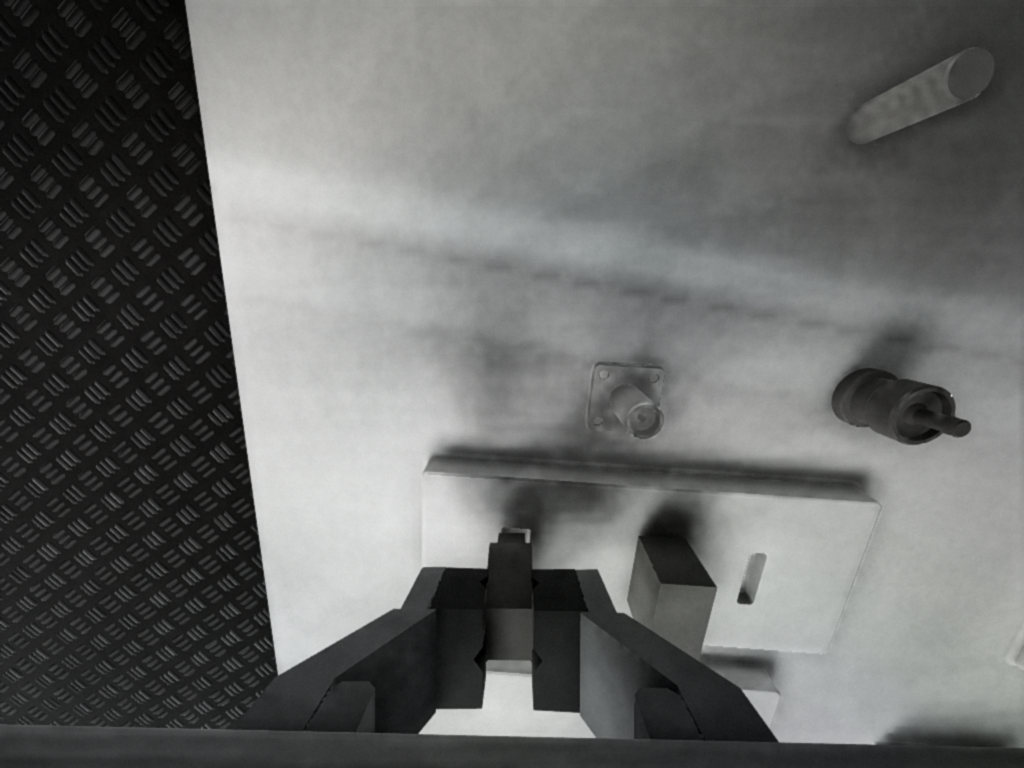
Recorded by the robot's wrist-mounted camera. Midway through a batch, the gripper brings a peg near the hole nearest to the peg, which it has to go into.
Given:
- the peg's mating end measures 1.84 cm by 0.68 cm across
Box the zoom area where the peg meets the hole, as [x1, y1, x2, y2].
[380, 440, 650, 710]
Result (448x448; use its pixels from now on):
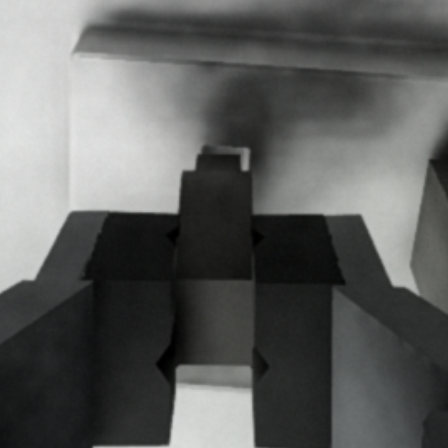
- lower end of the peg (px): [218, 213]
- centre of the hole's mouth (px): [221, 198]
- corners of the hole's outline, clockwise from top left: [202, 145], [249, 148], [240, 249], [195, 246]
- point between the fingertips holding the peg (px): [216, 259]
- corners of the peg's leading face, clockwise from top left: [197, 153], [240, 154], [240, 272], [197, 272]
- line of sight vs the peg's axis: 26°
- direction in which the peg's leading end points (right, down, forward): [0.02, 0.02, 1.00]
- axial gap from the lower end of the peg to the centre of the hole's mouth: 3.4 mm
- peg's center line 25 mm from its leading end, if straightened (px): [214, 373]
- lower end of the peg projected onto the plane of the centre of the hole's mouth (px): [219, 197]

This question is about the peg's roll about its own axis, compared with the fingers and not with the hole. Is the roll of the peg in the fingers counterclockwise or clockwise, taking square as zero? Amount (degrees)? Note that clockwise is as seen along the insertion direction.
0°

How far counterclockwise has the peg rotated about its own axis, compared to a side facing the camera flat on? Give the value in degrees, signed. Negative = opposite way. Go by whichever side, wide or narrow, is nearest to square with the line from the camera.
3

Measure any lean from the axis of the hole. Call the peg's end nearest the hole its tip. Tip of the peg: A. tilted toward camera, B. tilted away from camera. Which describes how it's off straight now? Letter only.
B

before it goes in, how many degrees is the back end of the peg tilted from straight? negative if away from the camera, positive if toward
+16°

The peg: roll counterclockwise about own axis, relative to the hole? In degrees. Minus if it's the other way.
4
